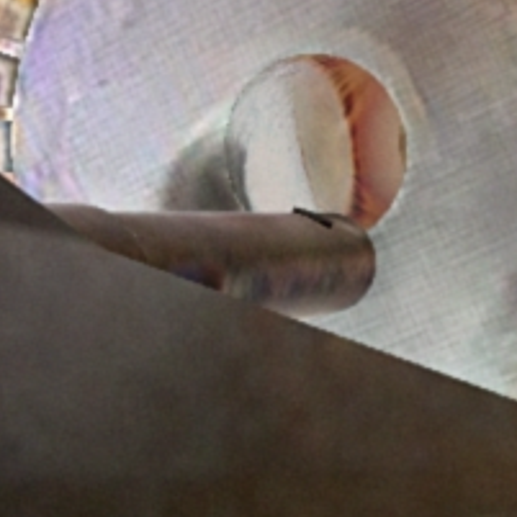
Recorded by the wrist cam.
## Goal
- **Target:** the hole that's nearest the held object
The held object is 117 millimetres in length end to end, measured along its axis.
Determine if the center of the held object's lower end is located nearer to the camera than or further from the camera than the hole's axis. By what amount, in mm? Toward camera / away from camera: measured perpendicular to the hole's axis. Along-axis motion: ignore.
0 mm
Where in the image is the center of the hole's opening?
(314,150)
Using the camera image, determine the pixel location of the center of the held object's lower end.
(329,262)
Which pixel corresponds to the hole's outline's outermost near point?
(406,132)
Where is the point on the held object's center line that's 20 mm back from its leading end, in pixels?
(276,267)
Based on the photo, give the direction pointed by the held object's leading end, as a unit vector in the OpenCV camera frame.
[0.28, 0.01, 0.96]
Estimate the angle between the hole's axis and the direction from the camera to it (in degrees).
20
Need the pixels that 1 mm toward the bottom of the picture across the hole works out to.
7.1
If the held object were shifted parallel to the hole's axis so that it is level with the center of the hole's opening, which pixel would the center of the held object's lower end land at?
(336,260)
